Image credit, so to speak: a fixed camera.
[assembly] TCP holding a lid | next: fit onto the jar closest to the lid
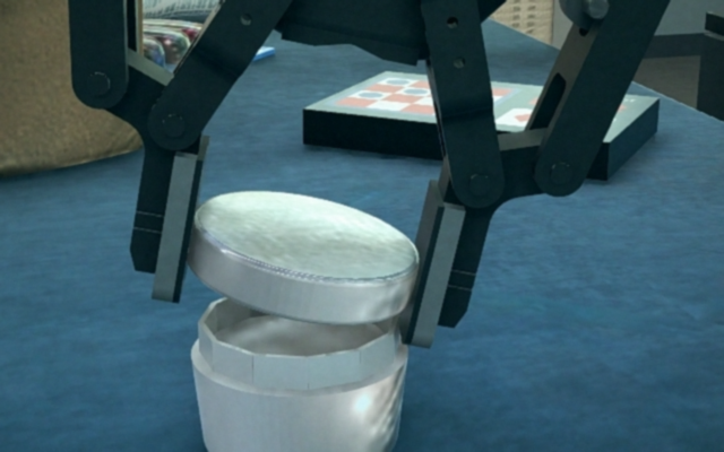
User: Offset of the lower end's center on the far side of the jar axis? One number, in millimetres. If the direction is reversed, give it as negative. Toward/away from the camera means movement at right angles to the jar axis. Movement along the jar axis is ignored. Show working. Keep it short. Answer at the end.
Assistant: Lower end at (298, 275), jar at (299, 317)
Gap along the axis ≈ 11.3 mm
Pushed straight on, it lands at (299, 318)
Its miss has a component of 0.4 px toward the camera
Scale that way ≈ 1.53 px/mm
Offset = 0.4 / 1.53 = 0.3 mm
Answer: -0.3

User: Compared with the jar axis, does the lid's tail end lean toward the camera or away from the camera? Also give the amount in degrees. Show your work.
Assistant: Lower end at (298, 275)
10 mm back along its center line: (306, 238)
If it were straight, that would be at (298, 237)
The difference has a component of 0.5 px toward the camera
At about 1.32 px/mm, that's 0.5 / 1.32 = 0.4 mm
Its tail end leans asin(0.4 / 10) = 2° that way, so its lower end points away from the camera
Answer: Toward, 2 degrees

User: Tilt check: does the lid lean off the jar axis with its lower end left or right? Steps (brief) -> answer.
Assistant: Lower end at (298, 275)
10 mm back along its center line: (306, 238)
If it were straight, that would be at (298, 237)
The difference has a component of 8.3 px right
At about 4.11 px/mm, that's 8.3 / 4.11 = 2.0 mm
Its tail end leans asin(2.0 / 10) = 12° that way, so its lower end points left
Answer: Left
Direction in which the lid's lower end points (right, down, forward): [-0.21, 0.92, 0.33]
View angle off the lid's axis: 68 degrees
